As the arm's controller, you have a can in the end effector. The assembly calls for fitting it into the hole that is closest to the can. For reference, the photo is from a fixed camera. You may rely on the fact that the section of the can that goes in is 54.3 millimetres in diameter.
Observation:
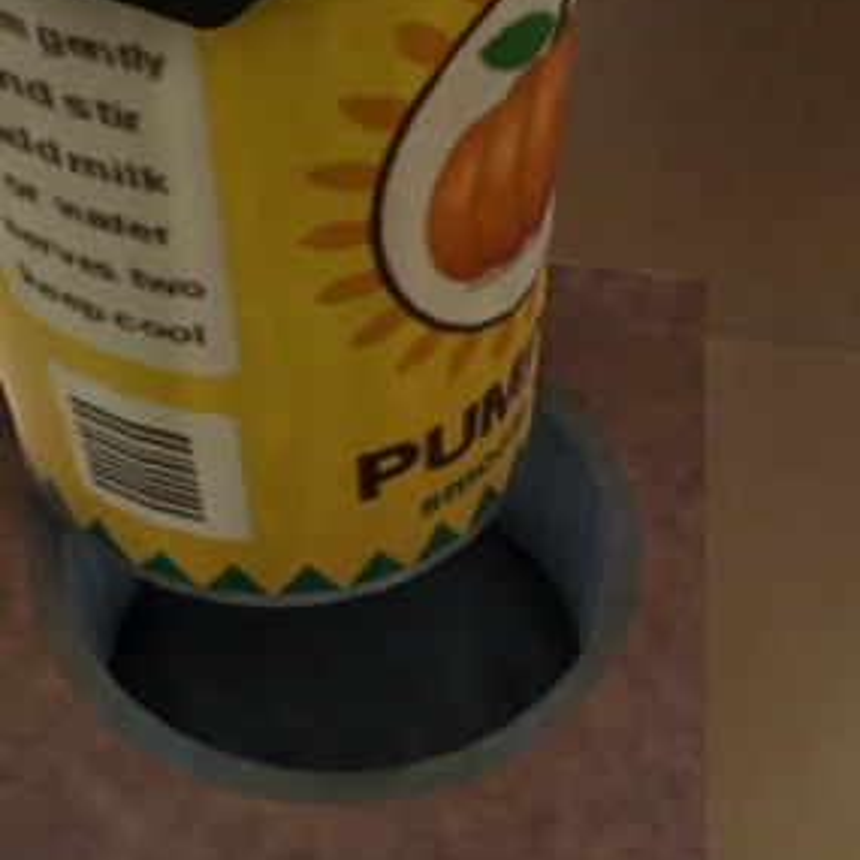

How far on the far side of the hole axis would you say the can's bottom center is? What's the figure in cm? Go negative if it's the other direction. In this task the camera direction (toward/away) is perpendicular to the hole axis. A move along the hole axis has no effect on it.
+1.77
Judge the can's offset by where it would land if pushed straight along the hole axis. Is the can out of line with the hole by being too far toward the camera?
No
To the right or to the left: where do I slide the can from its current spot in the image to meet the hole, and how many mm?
To the right, 5.7 mm
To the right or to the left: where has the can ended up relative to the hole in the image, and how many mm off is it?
To the left, 5.7 mm
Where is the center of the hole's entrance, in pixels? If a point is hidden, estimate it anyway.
(349, 534)
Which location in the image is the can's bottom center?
(286, 400)
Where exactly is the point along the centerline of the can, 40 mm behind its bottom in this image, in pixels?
(257, 115)
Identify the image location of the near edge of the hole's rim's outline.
(366, 771)
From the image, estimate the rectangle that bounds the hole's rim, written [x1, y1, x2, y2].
[64, 335, 609, 771]
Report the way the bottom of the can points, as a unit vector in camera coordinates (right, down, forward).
[-0.20, 0.52, 0.83]
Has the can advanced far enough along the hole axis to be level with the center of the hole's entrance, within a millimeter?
yes
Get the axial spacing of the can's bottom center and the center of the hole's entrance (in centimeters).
0.09 cm
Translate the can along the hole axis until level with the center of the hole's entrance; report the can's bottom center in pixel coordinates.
(286, 405)
